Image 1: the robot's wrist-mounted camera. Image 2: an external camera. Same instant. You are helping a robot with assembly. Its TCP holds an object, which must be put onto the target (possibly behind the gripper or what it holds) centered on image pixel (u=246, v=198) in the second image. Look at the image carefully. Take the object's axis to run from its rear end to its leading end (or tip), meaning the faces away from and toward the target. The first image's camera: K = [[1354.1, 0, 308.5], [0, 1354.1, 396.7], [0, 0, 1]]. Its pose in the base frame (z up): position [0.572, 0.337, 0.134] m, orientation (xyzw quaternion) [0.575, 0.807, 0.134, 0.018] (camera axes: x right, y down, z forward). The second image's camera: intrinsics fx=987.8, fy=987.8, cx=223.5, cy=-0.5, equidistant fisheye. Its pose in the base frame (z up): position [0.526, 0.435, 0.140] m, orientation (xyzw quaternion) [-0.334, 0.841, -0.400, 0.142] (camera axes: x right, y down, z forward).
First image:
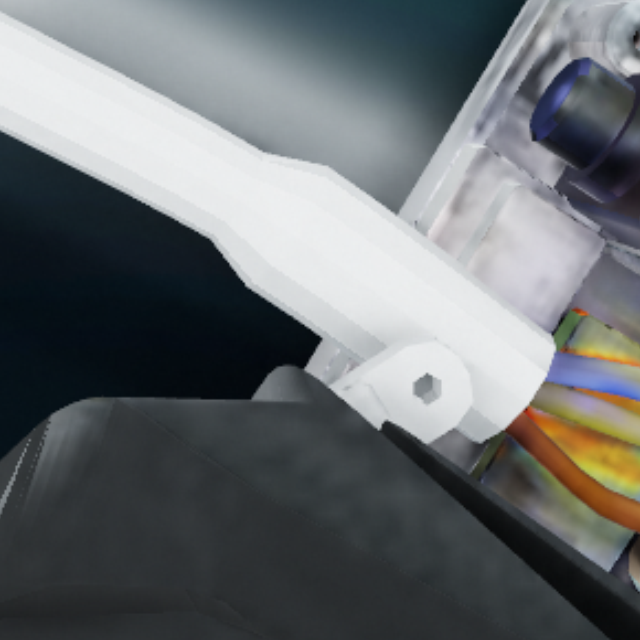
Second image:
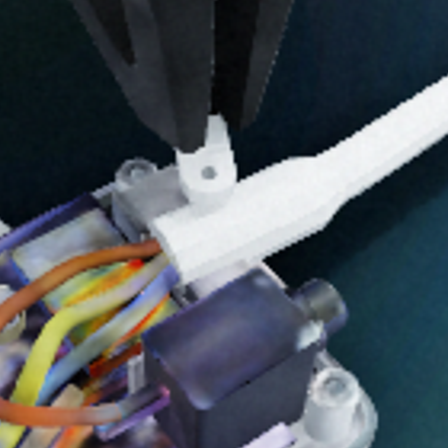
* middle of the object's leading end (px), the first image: (347, 428)
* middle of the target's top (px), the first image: (403, 311)
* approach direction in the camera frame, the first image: [-0.12, -0.24, 0.96]
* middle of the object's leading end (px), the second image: (201, 149)
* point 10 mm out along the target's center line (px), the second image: (249, 153)
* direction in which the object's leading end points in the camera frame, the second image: [-0.04, 0.75, 0.66]
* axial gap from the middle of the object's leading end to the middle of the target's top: 1.6 mm
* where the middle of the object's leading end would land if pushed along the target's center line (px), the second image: (201, 156)
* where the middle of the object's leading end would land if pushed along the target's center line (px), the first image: (344, 423)
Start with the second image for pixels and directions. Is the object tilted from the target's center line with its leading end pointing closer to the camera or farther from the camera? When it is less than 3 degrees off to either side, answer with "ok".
ok
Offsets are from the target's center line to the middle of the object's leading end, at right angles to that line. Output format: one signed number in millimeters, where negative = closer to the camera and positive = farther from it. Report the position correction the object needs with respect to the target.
-7.8
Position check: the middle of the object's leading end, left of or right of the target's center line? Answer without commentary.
left
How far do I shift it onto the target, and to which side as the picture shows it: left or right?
7.0 mm to the right
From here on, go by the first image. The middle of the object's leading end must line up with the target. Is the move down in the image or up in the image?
up
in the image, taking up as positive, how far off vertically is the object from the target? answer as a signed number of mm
-9.3 mm
